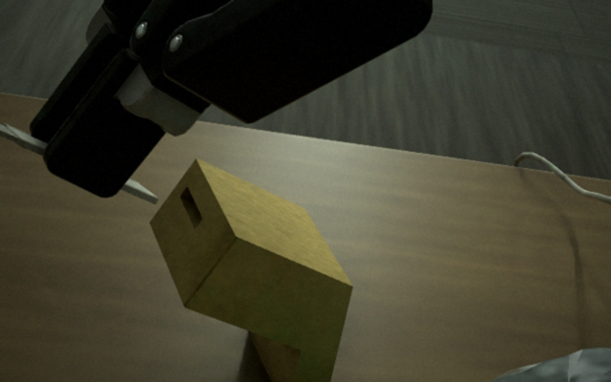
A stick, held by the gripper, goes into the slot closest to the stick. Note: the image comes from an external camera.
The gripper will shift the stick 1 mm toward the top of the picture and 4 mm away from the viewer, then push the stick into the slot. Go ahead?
No. Roll the stick 17 degrees clockwise, as seen from its rear end. Then make that move, and guide it straight in.
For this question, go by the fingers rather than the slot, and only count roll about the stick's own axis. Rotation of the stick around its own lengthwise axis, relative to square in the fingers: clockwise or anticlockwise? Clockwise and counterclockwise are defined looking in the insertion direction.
Anticlockwise
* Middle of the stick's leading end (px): (147, 193)
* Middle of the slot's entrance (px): (191, 207)
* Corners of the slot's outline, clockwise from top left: (187, 185), (203, 218), (194, 229), (179, 196)
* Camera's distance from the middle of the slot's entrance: 31.7 cm
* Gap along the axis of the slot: 17 mm
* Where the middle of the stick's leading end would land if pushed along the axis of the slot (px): (195, 214)
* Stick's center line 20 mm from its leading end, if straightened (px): (87, 167)
